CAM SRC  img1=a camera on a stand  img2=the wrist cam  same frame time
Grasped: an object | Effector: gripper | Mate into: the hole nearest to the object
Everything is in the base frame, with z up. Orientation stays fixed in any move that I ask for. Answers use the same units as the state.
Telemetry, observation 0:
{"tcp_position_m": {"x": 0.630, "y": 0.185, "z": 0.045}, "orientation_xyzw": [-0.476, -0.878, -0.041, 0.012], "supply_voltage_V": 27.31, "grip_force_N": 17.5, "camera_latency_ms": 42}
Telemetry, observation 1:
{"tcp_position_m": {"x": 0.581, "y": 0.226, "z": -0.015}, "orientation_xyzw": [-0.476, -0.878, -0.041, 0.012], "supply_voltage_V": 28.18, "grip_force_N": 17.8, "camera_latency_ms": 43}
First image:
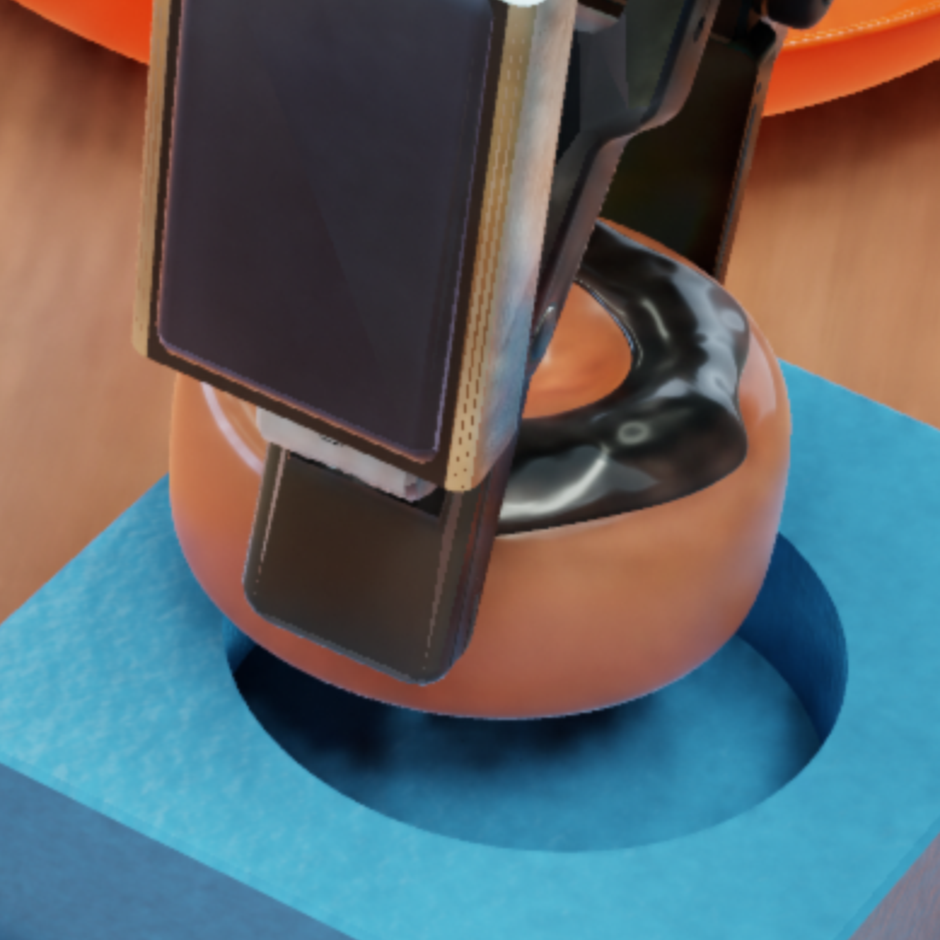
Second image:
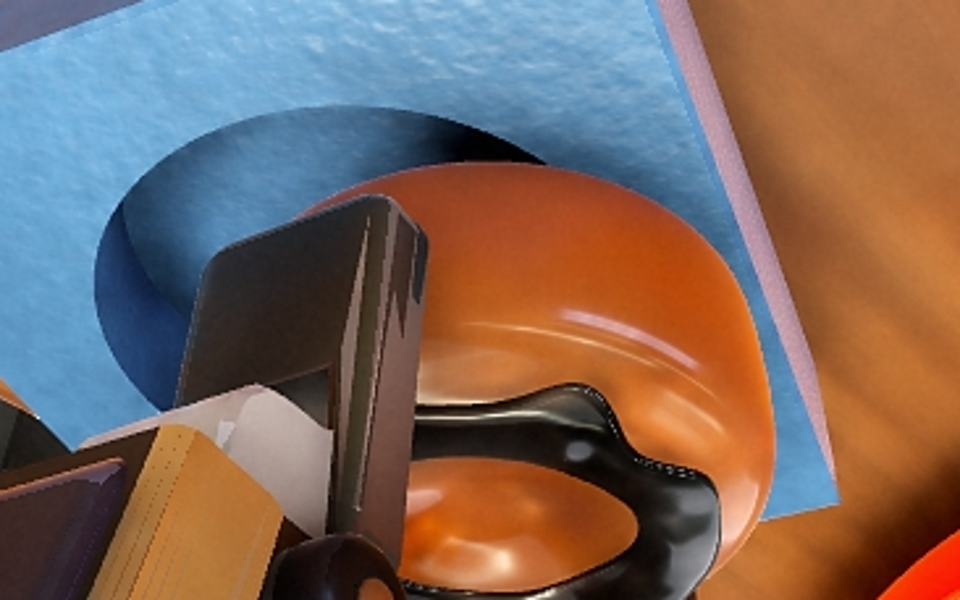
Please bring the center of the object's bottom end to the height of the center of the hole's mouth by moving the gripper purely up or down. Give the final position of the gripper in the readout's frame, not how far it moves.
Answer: {"x": 0.581, "y": 0.226, "z": -0.017}
